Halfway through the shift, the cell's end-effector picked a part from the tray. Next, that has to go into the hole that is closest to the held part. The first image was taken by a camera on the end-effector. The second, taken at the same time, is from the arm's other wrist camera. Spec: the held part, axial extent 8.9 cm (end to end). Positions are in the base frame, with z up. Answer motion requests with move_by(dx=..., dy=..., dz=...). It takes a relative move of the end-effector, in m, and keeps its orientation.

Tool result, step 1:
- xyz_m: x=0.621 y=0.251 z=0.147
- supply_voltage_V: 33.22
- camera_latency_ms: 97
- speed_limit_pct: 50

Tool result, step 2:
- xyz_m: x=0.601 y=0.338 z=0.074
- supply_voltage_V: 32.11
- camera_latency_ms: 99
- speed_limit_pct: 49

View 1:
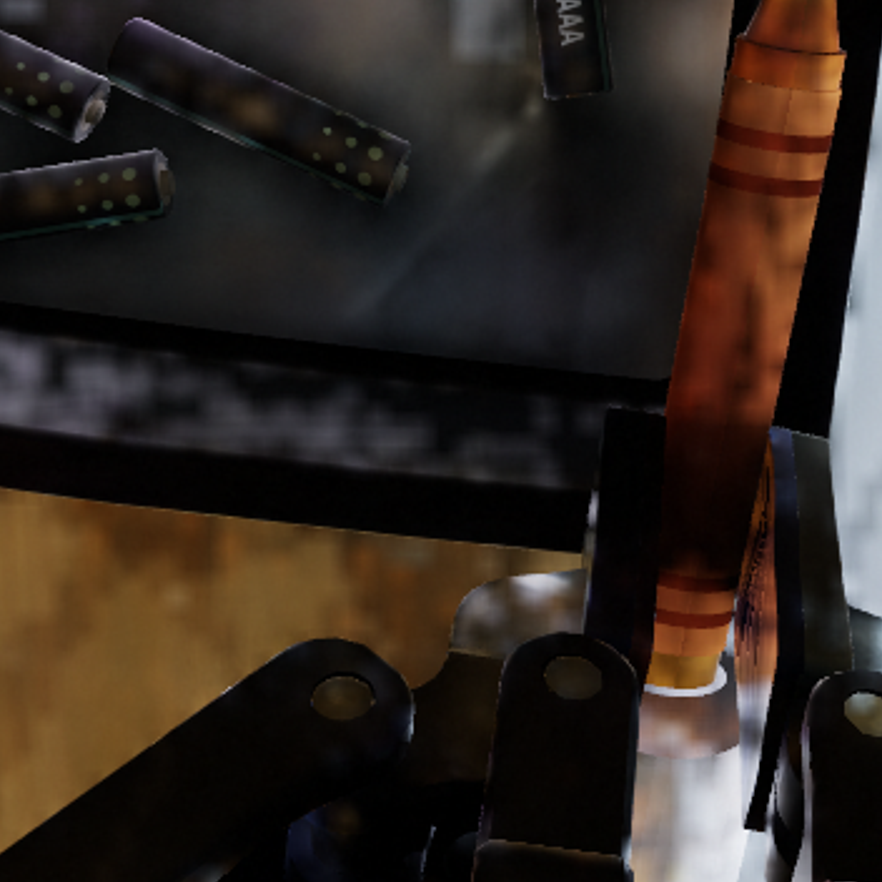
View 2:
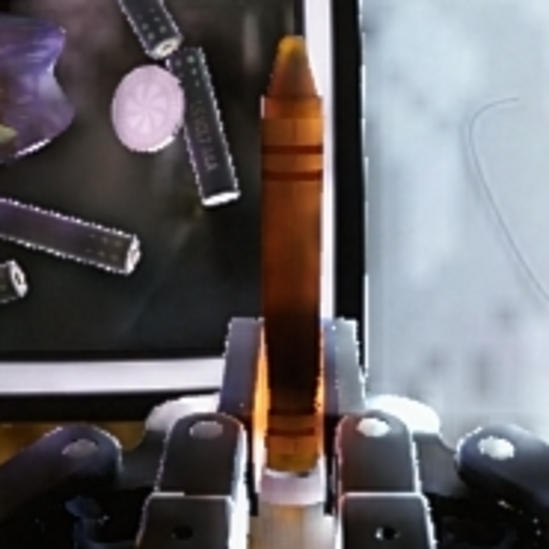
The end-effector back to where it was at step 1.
move_by(dx=0.020, dy=-0.087, dz=0.073)
